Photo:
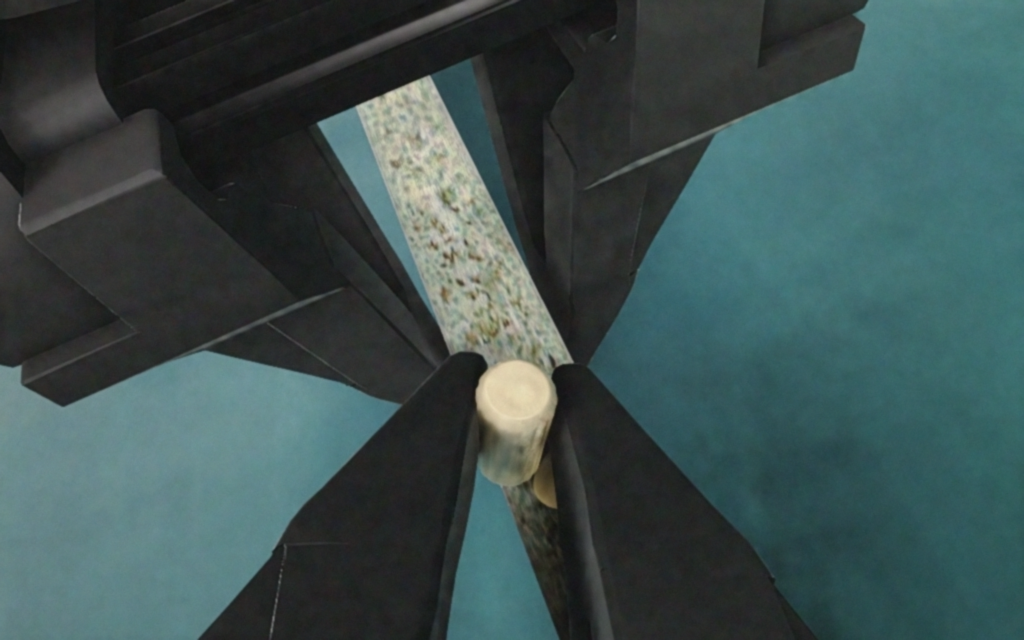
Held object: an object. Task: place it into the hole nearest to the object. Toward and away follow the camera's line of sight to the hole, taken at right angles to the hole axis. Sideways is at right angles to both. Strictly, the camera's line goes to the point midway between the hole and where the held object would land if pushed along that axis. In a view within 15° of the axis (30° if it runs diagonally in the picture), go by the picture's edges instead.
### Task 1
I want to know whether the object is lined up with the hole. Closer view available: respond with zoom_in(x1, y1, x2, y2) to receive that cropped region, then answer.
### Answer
zoom_in(310, 300, 650, 640)
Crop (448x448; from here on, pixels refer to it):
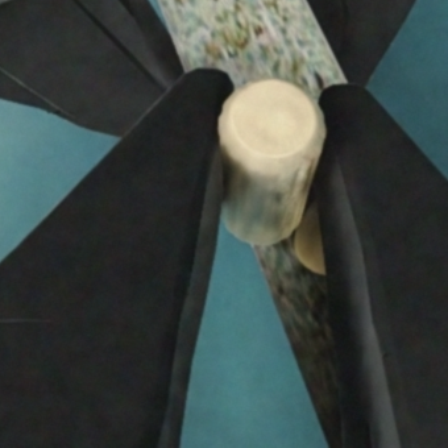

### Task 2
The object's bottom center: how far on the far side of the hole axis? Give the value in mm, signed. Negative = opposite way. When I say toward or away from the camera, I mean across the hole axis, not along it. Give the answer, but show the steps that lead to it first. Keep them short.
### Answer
Bottom at [259, 209], hole at [334, 232]
Gap along the axis ≈ 3.8 mm
Pushed straight in, it lands at [267, 224]
Its miss has a component of 36.2 px away from the camera
Scale that way ≈ 9.68 px/mm
Offset = 36.2 / 9.68 = 3.7 mm
Final answer: 3.7

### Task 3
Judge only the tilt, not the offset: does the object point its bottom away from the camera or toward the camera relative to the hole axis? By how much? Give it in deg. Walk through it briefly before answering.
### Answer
Bottom at [259, 209]
20 mm back along its center line: [270, 138]
If it were straight, that would be at [207, 114]
The difference has a component of 43.9 px toward the camera
At about 11.33 px/mm, that's 43.9 / 11.33 = 3.9 mm
Its upper end leans asin(3.9 / 20) = 11° that way, so its bottom points away from the camera
Final answer: away, 11°

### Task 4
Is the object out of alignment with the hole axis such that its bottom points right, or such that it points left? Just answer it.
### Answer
left

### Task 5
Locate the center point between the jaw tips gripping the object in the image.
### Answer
[277, 112]

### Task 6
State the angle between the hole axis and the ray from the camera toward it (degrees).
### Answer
22°

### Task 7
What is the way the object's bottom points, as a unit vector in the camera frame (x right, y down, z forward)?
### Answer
[-0.05, 0.44, 0.89]

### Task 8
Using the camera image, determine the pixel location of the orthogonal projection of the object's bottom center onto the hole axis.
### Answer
[328, 218]

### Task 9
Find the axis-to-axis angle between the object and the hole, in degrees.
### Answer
15°
